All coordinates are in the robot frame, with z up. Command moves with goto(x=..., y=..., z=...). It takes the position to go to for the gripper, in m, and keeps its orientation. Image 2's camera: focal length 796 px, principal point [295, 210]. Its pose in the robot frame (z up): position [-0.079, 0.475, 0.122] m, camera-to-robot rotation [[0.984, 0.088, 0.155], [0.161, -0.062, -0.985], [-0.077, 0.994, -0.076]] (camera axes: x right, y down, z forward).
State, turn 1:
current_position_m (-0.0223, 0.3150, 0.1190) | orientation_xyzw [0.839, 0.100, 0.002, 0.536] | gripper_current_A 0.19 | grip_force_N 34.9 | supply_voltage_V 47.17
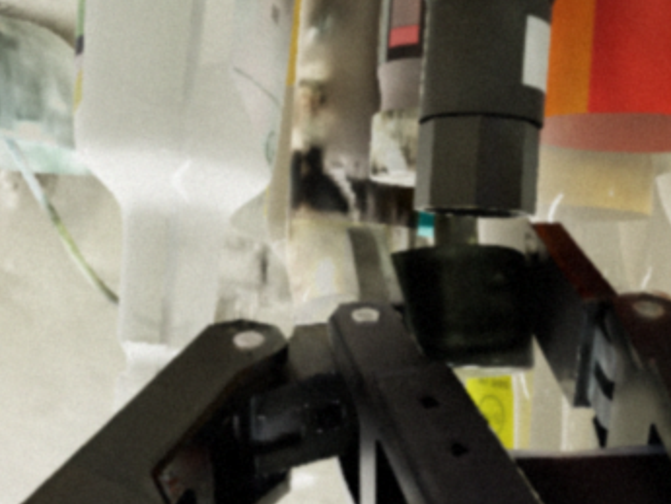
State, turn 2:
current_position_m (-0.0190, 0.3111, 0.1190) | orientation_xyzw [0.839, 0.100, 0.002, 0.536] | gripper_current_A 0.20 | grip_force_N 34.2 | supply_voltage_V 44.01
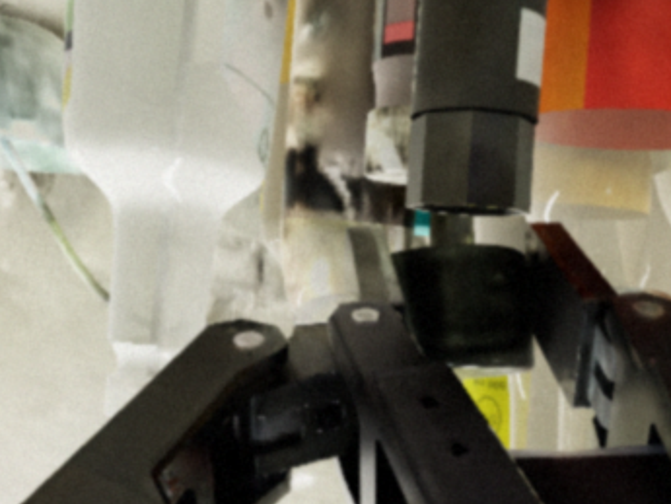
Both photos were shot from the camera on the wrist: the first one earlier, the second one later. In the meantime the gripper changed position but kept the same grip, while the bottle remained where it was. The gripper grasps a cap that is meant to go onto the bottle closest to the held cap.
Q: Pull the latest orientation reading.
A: [0.839, 0.100, 0.002, 0.536]

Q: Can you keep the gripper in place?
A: goto(x=-0.0190, y=0.3111, z=0.1190)
